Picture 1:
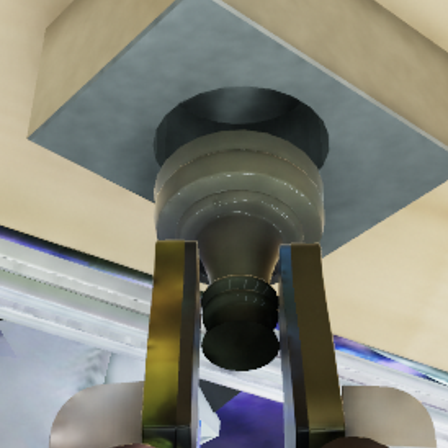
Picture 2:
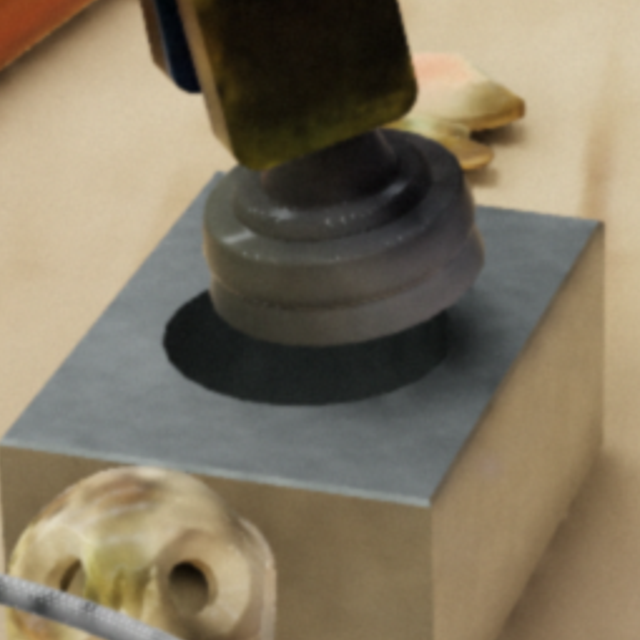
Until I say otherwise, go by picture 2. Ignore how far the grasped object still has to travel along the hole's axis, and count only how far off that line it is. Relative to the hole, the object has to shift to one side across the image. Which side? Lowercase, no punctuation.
left
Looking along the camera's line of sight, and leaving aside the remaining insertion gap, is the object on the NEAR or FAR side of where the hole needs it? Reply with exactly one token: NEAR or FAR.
FAR
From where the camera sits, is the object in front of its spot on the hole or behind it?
behind
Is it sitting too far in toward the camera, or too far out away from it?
Too far out away from it
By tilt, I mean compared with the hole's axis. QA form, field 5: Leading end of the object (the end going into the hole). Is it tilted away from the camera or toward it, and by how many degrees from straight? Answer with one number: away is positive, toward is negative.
3.5°
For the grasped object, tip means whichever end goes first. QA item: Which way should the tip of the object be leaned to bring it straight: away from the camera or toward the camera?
The tip should be leaned 3.5° toward the camera.
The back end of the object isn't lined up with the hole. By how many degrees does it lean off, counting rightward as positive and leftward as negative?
-8.1°
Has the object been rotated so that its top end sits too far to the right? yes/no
no
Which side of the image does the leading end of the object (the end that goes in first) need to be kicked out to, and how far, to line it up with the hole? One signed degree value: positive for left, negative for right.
8.1°
